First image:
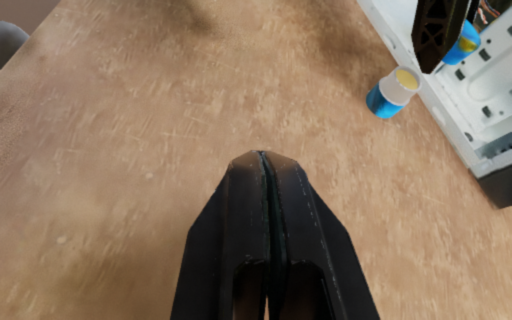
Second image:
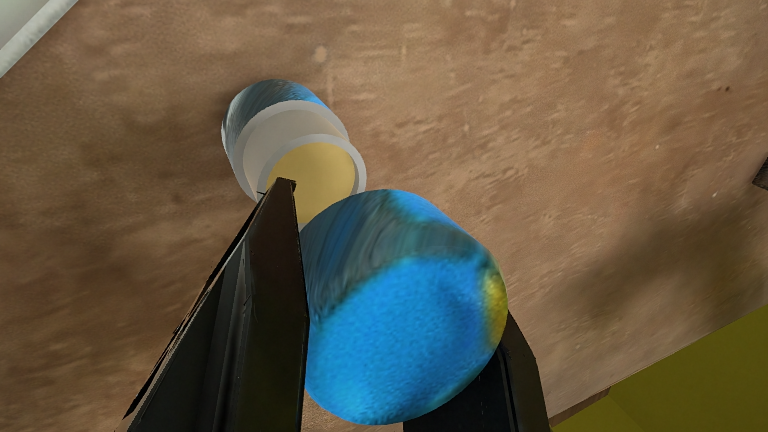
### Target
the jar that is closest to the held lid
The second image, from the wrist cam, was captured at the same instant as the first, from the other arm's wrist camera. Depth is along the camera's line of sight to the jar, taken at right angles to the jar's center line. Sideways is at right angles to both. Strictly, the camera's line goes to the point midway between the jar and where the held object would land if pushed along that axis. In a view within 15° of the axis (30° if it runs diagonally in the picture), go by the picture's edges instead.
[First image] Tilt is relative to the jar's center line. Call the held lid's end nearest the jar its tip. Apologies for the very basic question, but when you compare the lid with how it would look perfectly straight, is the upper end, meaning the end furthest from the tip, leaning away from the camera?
Yes
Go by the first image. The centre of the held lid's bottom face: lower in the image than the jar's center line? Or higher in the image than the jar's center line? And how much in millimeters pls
0.1 mm higher
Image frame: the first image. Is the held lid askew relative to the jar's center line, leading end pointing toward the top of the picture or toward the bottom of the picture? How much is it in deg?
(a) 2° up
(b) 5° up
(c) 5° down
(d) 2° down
b
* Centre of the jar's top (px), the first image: (408, 78)
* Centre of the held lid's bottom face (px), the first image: (440, 47)
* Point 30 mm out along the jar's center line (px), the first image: (435, 52)
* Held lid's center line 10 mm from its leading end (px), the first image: (453, 37)
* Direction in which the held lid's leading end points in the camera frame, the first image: [-0.40, 0.42, 0.81]
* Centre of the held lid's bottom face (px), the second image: (371, 275)
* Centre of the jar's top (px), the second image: (314, 187)
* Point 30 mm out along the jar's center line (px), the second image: (364, 260)
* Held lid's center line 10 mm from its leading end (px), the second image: (392, 307)
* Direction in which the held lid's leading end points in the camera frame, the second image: [-0.37, -0.40, 0.84]
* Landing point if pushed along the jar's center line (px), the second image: (312, 187)
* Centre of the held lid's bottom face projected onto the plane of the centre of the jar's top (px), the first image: (408, 78)
